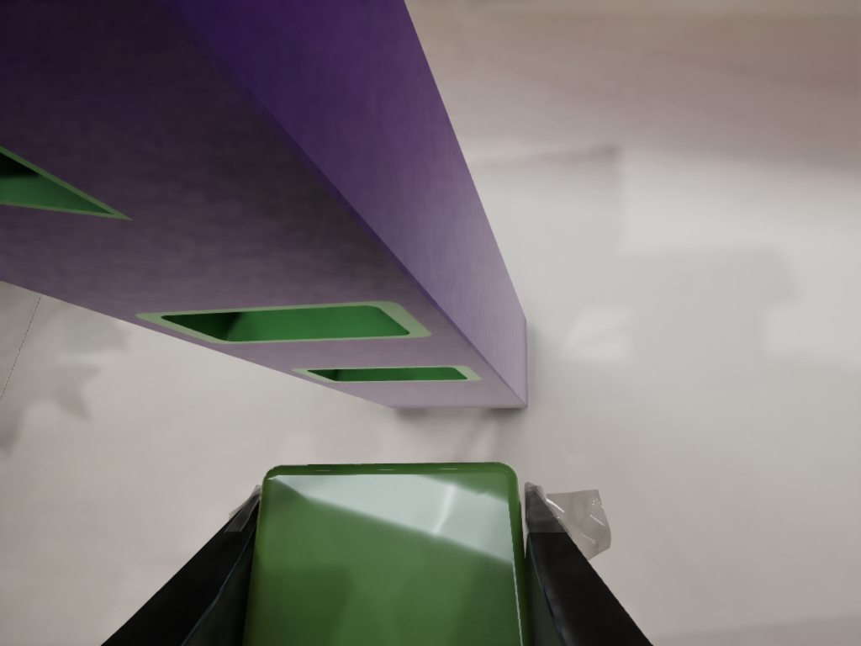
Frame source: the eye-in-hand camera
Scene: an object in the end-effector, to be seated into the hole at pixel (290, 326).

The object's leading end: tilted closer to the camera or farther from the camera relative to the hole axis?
Farther

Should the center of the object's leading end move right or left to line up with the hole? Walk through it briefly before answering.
Leading end at (394, 474), hole at (290, 326)
Gap along the axis ≈ 28.9 mm
Pushed straight in, it lands at (399, 324)
Its miss has a component of 109.6 px right
Scale that way ≈ 4.98 px/mm
Offset = 109.6 / 4.98 = 22.0 mm
=> Left

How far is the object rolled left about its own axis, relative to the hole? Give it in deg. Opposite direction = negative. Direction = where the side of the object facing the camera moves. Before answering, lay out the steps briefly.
Across its leading end, its midline runs from (279, 475) to (508, 472)
Matched to the hole, that would run from (289, 481) to (508, 466)
So it's rolled about 14° right
=> -14

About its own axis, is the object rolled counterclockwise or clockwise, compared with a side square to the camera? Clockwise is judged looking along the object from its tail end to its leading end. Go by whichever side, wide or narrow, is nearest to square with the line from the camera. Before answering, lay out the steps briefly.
Across its leading end, its midline runs from (279, 475) to (508, 472)
Square to the camera, that would run from (278, 473) to (507, 474)
So it's rolled about 4° counterclockwise
=> Counterclockwise

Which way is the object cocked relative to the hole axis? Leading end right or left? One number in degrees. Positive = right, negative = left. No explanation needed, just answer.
0

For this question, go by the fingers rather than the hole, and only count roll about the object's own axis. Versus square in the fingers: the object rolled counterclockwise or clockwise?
Clockwise

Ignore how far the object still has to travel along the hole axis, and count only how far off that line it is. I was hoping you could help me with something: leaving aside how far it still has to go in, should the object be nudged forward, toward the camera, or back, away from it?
back

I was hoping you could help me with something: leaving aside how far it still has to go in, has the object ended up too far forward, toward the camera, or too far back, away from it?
forward

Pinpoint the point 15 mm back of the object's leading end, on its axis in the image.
(392, 560)

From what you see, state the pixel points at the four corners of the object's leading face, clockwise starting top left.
(264, 462), (515, 459), (502, 484), (292, 486)

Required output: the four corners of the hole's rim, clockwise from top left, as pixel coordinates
(154, 316), (375, 304), (413, 335), (226, 341)

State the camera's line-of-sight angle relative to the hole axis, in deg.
77

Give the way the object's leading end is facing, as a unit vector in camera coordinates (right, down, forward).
[-0.01, -0.89, 0.45]

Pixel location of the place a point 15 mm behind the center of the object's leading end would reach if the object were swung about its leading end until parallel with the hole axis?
(390, 559)
